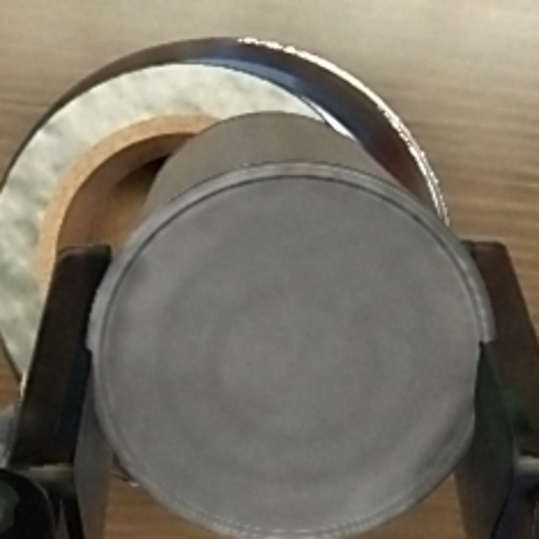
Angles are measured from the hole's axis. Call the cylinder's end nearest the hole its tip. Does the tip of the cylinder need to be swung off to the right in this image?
Yes.
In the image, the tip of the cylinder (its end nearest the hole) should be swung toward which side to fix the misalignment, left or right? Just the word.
right
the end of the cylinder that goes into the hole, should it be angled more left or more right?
right
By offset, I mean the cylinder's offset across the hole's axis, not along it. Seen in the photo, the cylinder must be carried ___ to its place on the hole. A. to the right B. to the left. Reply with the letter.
B
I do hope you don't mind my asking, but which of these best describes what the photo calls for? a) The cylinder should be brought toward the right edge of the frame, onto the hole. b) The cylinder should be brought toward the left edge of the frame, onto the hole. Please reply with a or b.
b
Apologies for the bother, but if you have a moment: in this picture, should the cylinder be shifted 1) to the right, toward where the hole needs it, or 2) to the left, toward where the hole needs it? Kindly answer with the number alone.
2
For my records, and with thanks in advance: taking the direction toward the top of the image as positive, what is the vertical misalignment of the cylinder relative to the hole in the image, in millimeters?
+3.0 mm
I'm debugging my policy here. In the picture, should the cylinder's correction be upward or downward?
Downward
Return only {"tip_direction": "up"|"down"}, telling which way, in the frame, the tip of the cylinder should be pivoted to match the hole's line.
{"tip_direction": "down"}
